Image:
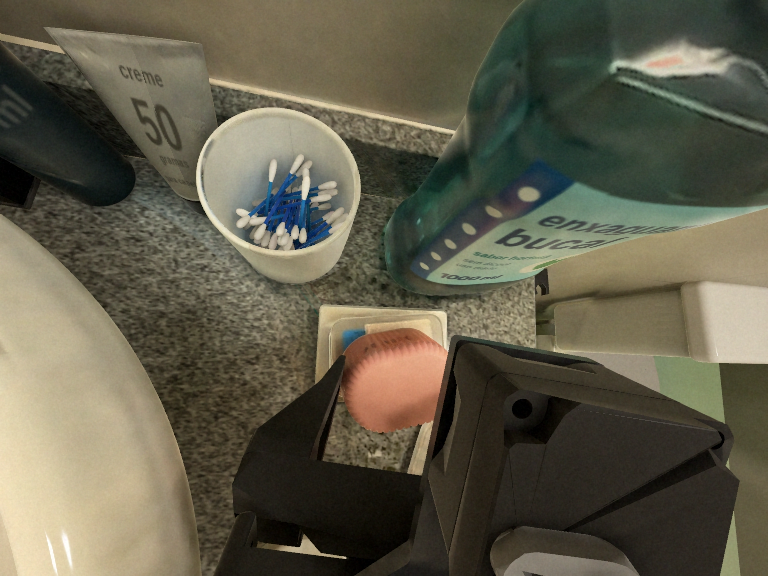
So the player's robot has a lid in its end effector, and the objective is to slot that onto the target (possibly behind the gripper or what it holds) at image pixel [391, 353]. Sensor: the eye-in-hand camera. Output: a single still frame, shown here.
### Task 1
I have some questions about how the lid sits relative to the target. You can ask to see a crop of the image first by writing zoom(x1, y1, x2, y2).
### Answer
zoom(260, 240, 480, 460)
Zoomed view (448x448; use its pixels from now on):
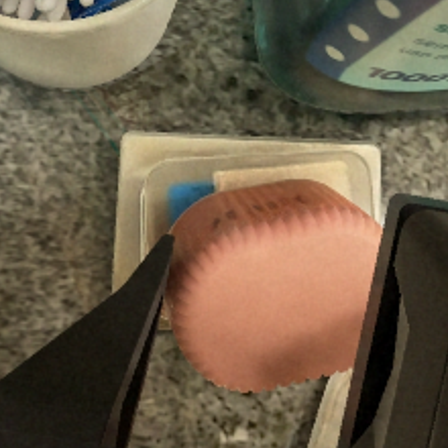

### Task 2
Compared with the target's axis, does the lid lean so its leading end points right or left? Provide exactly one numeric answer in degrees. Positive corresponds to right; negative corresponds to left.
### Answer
-1

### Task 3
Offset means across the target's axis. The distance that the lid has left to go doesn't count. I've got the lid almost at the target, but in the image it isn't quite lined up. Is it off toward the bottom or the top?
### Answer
bottom

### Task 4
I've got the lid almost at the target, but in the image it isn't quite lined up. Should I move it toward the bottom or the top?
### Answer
top

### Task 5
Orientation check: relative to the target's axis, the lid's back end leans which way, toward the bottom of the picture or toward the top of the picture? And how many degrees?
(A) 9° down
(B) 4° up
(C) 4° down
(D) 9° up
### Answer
A

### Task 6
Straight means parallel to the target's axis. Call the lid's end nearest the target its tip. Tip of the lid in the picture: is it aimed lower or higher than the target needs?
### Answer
higher

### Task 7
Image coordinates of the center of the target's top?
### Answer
(267, 231)

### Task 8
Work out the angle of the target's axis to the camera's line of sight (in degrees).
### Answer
13°

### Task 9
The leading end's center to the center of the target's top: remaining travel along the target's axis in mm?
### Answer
Can't tell exactly from nearly end-on: roughly 0 to 12 mm. A side view would settle it.

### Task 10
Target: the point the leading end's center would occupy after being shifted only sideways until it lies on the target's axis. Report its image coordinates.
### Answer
(269, 232)

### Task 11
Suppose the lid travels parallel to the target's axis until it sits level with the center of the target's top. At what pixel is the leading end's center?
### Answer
(261, 258)

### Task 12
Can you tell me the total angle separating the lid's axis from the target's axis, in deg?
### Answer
9°
